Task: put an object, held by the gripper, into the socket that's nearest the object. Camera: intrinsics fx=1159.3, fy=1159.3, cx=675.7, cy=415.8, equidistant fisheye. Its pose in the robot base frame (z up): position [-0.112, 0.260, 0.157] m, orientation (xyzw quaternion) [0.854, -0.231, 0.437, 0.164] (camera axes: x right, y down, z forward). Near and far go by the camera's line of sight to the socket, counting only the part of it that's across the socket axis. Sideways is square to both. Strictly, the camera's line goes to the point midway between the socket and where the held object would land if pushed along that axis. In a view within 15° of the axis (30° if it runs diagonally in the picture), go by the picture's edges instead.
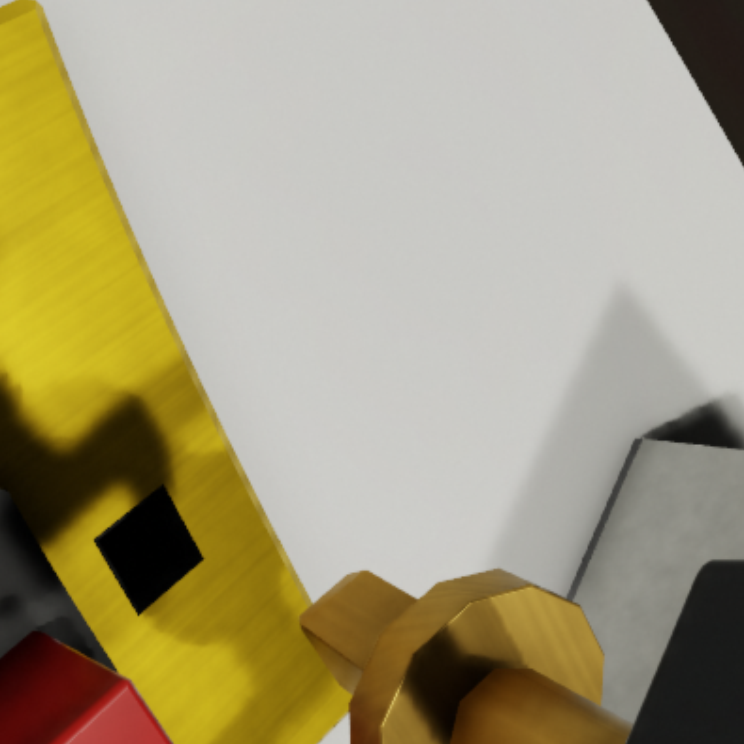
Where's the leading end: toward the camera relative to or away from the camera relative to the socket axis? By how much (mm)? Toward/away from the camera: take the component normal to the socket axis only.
Away, 1.9 mm
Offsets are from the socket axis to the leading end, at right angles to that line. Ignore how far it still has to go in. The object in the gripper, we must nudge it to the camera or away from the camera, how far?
To the camera, 1.9 mm.
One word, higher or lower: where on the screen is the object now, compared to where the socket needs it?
lower
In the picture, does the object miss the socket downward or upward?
It misses downward in the picture.
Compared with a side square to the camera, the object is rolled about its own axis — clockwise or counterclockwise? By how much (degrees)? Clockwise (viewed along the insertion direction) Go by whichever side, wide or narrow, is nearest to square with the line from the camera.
Clockwise, 19°
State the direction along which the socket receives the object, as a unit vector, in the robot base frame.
[0.00, 0.00, -1.00]
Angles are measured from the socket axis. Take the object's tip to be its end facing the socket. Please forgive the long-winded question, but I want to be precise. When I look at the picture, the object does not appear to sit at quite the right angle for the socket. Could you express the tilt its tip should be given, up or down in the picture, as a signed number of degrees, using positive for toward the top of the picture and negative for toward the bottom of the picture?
-10°
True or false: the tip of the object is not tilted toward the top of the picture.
False
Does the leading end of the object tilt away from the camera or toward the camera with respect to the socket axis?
Away
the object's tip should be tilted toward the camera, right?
yes
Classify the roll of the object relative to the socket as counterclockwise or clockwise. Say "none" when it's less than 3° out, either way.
Counterclockwise
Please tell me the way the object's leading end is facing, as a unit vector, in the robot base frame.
[0.19, 0.03, -0.98]
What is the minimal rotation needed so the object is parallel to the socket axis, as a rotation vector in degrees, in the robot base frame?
[-2, 11, 0]
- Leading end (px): (338, 618)
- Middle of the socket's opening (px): (150, 549)
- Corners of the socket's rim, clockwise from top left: (98, 540), (162, 490), (199, 558), (139, 609)
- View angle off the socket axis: 31°
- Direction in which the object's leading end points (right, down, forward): [-0.72, -0.20, 0.67]
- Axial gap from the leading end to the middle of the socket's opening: 36.0 mm
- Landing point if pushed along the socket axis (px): (160, 559)
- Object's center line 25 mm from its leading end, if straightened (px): (519, 673)
